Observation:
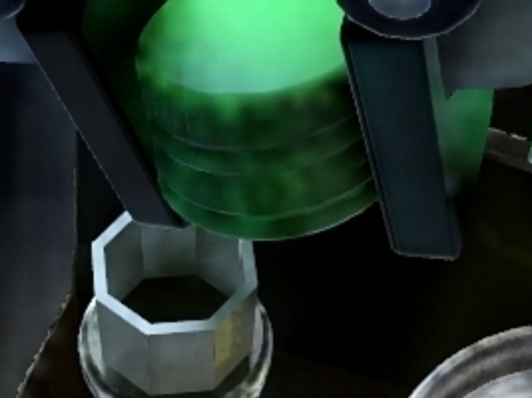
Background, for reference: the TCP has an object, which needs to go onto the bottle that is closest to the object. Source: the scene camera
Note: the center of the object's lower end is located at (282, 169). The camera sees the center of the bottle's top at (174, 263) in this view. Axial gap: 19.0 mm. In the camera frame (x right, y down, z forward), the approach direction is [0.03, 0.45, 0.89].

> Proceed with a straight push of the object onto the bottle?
Not yet. Swing the object's upper end 10.5 deg right and 13.4 deg to the near side, pivoting on its bottom. Move the object 11.6 mm left and 1.4 mm to the far side. Then push it straight on.
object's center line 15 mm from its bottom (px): (264, 42)
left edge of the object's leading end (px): (163, 184)
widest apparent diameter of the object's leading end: 245 px
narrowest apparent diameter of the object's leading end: 147 px
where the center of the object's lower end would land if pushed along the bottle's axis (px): (272, 276)
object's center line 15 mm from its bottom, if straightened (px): (293, 65)
